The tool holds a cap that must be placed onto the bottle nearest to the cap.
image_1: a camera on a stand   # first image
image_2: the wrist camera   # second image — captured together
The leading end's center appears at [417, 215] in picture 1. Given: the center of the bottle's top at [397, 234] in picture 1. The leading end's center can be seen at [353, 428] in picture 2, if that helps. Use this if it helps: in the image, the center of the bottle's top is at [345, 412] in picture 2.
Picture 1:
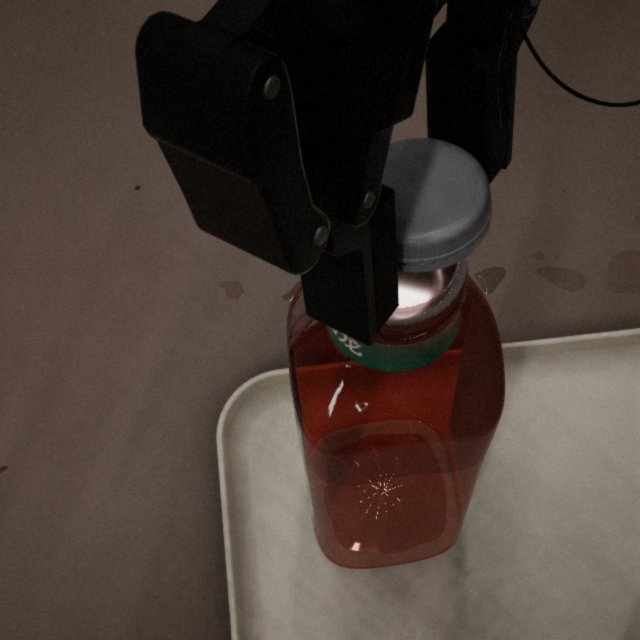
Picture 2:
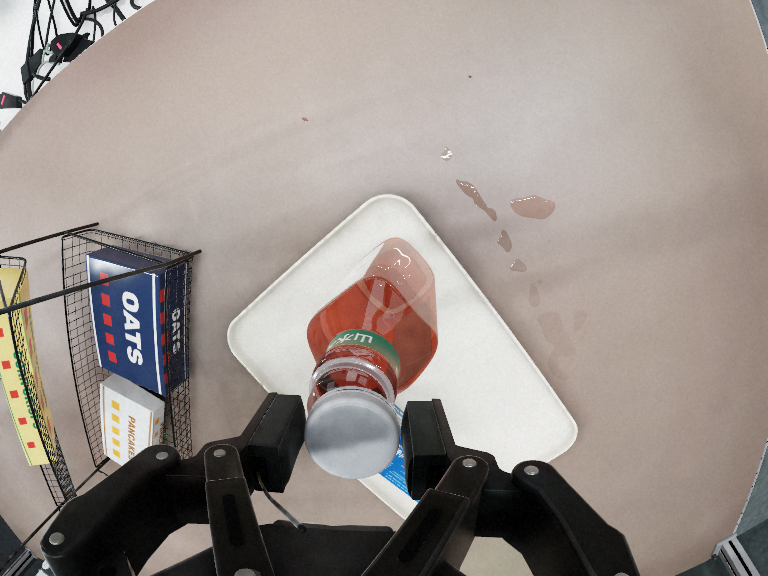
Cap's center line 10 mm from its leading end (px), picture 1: [416, 191]
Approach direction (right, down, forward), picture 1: [0.03, 0.44, 0.90]
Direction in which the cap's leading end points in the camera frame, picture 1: [0.11, 0.59, 0.80]
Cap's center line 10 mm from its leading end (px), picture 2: [351, 439]
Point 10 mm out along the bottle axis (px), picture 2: [340, 425]
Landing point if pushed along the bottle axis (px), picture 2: [355, 420]
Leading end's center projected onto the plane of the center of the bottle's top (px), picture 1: [416, 228]
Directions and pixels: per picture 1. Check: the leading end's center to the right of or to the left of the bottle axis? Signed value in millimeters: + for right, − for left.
5.3
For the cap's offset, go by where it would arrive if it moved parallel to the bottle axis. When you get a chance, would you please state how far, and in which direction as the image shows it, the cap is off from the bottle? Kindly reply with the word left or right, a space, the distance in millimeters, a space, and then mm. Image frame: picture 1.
right 5.3 mm
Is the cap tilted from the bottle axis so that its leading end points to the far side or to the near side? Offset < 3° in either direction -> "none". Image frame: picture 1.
Near side
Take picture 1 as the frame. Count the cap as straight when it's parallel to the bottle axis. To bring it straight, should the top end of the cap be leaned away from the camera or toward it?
Lean it 9.8 degrees toward the camera.
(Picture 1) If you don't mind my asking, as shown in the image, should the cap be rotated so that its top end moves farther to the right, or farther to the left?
Its top end should move 5.3° farther to the right.
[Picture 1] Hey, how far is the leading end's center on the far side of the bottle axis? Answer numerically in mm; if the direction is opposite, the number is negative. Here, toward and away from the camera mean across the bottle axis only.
2.4
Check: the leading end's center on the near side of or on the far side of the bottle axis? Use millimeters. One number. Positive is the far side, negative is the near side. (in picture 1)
2.4
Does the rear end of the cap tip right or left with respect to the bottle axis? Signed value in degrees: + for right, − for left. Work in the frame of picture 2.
3.2
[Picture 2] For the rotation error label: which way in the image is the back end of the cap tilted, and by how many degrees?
Right, 3.2°
